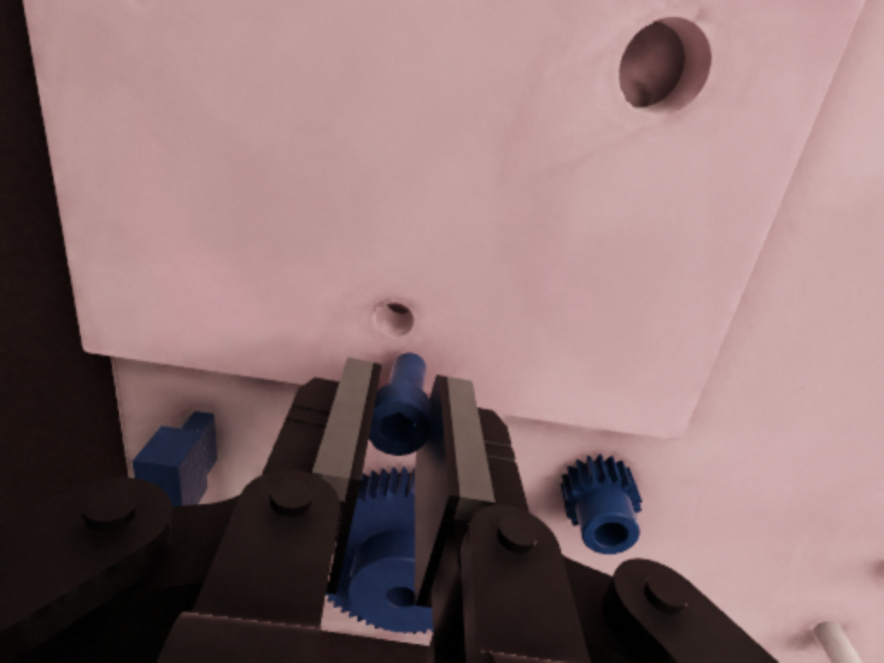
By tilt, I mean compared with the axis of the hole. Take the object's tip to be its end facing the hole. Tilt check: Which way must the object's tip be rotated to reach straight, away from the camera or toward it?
The tip must be rotated 4.6° toward the camera.
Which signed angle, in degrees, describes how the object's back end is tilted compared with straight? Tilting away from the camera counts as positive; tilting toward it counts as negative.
-4.6°
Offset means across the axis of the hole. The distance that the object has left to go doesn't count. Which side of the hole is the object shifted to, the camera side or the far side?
The far side, 9.1 mm.
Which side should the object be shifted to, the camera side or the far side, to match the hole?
The camera side, 9.1 mm.
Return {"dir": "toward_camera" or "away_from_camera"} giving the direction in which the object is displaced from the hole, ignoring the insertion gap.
{"dir": "away_from_camera"}
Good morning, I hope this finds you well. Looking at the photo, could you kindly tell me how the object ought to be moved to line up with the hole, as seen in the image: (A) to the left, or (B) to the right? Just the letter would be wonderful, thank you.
A
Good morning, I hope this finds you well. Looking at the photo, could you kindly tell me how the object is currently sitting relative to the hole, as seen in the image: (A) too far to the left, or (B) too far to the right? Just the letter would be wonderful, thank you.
B
